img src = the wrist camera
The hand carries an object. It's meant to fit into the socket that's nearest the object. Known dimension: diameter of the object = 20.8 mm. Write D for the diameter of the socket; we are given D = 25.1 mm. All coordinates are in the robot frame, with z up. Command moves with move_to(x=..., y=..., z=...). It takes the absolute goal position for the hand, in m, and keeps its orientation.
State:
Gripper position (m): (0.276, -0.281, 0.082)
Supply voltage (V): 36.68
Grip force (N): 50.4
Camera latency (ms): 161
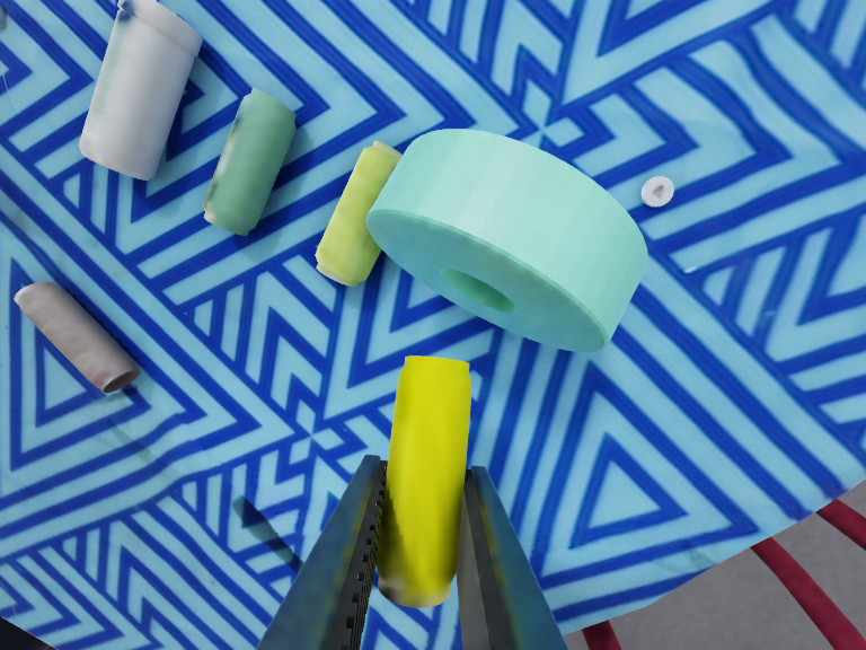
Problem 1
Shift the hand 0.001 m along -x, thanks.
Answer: move_to(x=0.275, y=-0.281, z=0.082)
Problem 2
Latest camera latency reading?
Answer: 161 ms
